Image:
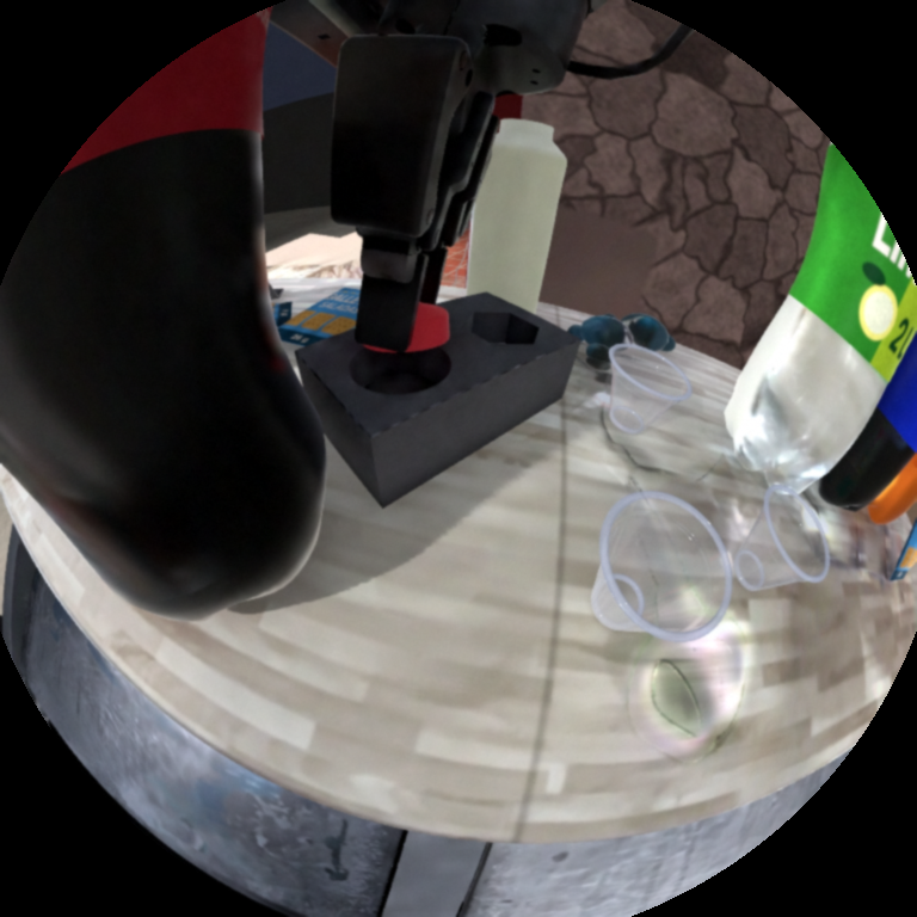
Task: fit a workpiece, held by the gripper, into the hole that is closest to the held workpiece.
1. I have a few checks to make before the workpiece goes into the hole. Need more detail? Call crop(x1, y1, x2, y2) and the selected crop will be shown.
crop(330, 300, 500, 470)
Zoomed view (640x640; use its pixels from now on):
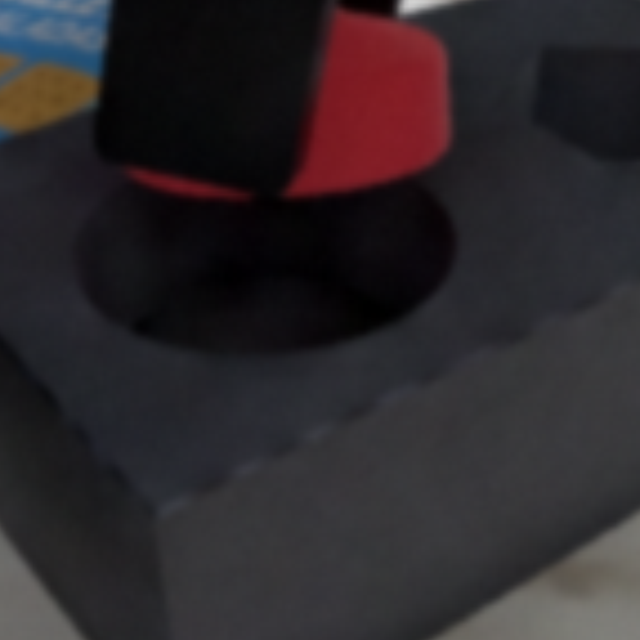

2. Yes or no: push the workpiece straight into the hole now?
No. Swing the workpiece's tail end 11 degrees nearer to the camera, pivoting on its lower end. Shift the workpiece 2.7 mm to the left and 15.0 mm nearer to the camera. Then slide it straight in.

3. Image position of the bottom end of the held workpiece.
(285, 143)

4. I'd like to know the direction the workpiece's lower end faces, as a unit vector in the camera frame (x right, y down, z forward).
[-0.02, 0.79, 0.61]

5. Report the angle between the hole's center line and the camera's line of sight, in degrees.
58

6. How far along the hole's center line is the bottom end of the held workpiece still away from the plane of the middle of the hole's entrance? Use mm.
3.9 mm

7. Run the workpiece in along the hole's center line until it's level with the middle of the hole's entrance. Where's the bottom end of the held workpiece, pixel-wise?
(285, 171)
